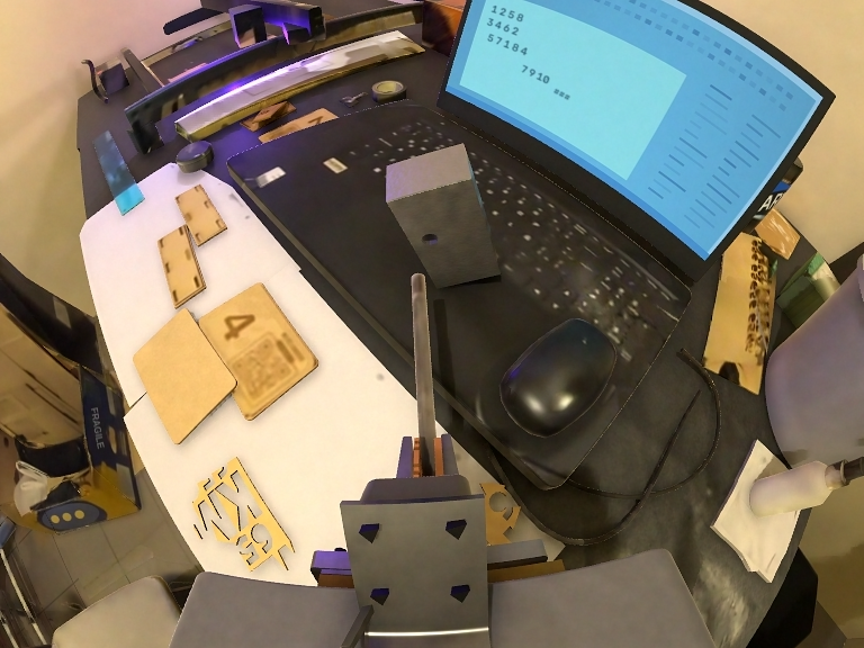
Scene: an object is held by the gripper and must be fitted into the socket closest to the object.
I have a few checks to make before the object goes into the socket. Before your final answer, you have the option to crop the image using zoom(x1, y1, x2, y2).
zoom(350, 190, 480, 320)
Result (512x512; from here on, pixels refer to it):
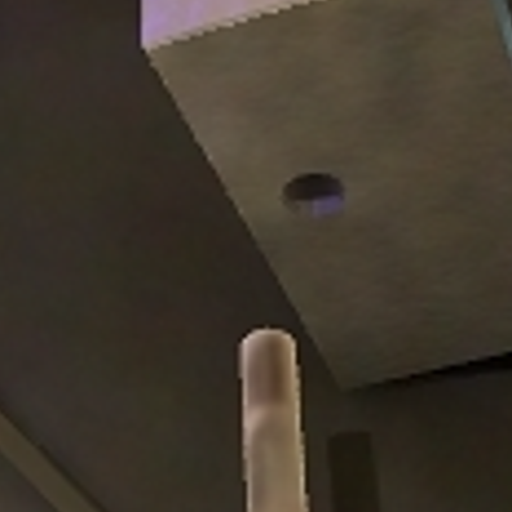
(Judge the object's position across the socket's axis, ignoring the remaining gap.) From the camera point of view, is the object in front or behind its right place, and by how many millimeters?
In front, 2.6 mm
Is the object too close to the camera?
Yes.
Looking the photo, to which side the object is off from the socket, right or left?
Left
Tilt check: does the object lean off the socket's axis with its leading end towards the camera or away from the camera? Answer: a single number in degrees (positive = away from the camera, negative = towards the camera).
5.4
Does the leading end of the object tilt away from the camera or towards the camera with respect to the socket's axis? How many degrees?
5.4° away
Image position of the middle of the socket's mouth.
[313, 195]
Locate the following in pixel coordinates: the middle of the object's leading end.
[267, 346]
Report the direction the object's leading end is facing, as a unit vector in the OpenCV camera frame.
[-0.06, -0.83, 0.55]
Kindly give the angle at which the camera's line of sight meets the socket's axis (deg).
49.1
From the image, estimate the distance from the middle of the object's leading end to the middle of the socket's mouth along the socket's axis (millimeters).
31.0
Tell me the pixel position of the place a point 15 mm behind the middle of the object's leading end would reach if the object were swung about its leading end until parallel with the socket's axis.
[273, 432]
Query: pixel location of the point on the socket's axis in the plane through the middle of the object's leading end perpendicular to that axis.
[327, 352]
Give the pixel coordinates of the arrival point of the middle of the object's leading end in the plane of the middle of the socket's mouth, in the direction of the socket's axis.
[258, 188]
